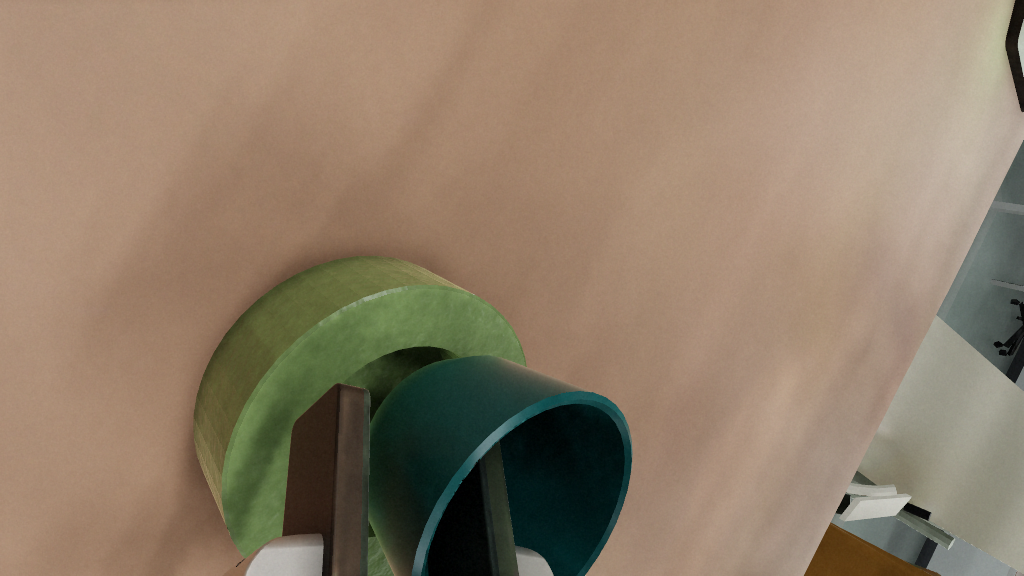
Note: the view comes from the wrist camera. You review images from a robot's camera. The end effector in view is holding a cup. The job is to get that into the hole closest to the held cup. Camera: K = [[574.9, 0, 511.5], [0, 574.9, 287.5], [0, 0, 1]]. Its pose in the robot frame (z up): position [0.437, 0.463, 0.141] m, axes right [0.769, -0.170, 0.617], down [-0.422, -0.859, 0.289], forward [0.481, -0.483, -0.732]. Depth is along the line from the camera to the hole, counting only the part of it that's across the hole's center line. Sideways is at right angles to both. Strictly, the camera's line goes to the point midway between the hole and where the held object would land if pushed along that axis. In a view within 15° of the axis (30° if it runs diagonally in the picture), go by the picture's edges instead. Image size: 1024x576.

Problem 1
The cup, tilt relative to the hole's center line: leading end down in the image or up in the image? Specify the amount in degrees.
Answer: 0°
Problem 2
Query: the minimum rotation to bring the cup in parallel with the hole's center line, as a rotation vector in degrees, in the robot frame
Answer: [0, 0, 0]
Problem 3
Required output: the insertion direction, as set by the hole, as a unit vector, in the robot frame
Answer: [0.00, 0.00, -1.00]
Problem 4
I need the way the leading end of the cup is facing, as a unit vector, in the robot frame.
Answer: [0.00, 0.00, -1.00]
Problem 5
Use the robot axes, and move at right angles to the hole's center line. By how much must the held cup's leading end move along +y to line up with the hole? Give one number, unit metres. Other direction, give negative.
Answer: -0.0036
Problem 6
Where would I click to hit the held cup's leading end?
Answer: [436, 431]
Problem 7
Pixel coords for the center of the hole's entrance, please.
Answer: [402, 443]
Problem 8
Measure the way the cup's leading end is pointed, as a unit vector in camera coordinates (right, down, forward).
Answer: [-0.62, -0.29, 0.73]
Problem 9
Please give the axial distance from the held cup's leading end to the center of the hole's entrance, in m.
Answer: 0.0073 m
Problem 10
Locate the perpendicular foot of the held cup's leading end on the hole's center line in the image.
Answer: [415, 456]
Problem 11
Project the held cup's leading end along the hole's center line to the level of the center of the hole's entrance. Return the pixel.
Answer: [423, 419]
